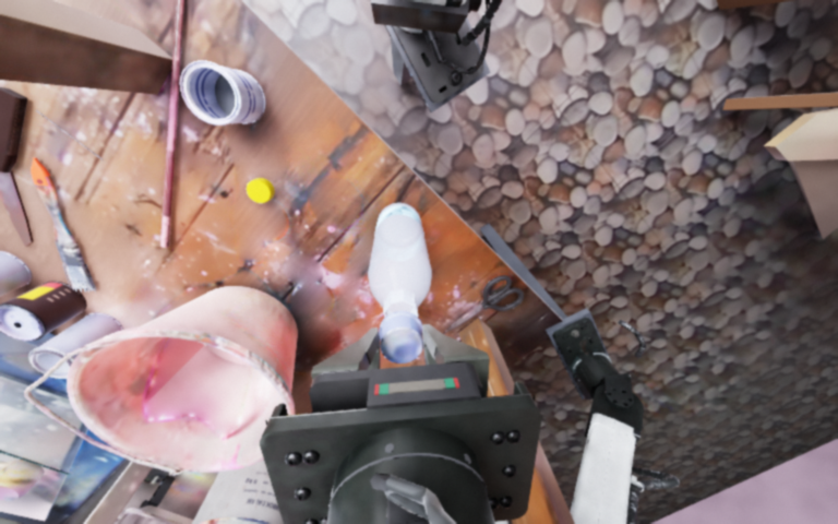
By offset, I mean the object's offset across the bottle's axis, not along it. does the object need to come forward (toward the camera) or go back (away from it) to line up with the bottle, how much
forward, 5.7 mm
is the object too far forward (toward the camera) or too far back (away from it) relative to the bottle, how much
too far back, 5.7 mm
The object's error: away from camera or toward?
Away from the camera.
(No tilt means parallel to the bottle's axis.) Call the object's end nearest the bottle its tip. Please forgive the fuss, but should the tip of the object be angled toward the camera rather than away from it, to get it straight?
Yes
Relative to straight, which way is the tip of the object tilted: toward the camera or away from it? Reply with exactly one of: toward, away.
away
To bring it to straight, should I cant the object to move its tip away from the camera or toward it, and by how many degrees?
Tip toward the camera, 6.1°
